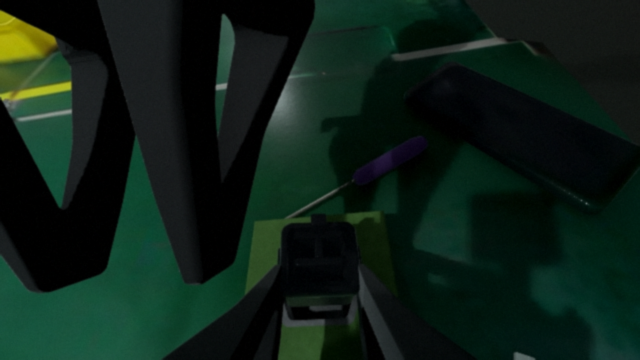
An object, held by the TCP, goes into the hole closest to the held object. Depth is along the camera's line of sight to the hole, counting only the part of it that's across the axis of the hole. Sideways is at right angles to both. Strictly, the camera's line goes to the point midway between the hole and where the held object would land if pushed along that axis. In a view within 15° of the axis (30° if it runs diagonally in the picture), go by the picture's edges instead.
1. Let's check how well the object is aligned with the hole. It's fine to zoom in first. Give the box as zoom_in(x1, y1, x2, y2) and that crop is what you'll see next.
zoom_in(240, 190, 410, 360)
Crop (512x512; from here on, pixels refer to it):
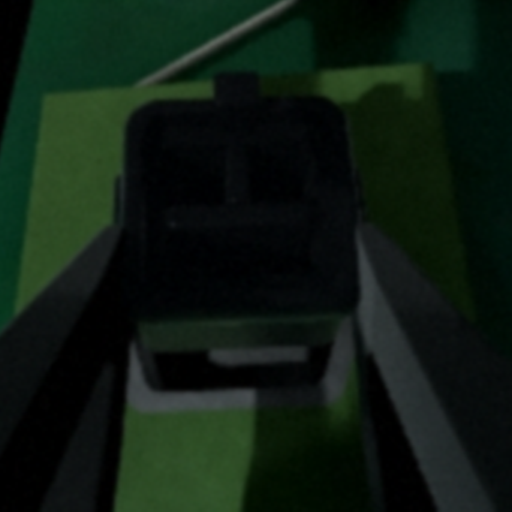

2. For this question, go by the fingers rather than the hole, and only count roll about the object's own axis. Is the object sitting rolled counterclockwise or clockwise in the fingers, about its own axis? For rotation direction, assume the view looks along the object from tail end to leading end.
Counterclockwise

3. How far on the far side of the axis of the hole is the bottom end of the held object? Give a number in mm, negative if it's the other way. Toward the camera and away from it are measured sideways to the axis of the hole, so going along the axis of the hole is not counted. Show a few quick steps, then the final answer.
Leading end at x=236, y=257, hole at x=233, y=297
Gap along the axis ≈ 22.0 mm
Pushed straight in, it lands at x=254, y=298
Its miss has a component of 11.7 px to the near side
Scale that way ≈ 5.98 px/mm
Offset = 11.7 / 5.98 = 2.0 mm
Answer: -2.0

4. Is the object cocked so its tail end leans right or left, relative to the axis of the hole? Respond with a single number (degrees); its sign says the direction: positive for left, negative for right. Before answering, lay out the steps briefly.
Leading end at x=236, y=257
20 mm back along its center line: x=239, y=205
If it were straight, that would be at x=213, y=208
The difference has a component of 24.3 px right
At about 7.79 px/mm, that's 24.3 / 7.79 = 3.1 mm
Its tail end leans asin(3.1 / 20) = 9° that way, so its leading end points left
Answer: -9

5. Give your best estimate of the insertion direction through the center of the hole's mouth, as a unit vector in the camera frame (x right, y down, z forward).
[0.14, 0.58, 0.80]

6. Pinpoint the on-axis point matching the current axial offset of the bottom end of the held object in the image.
x=211, y=255
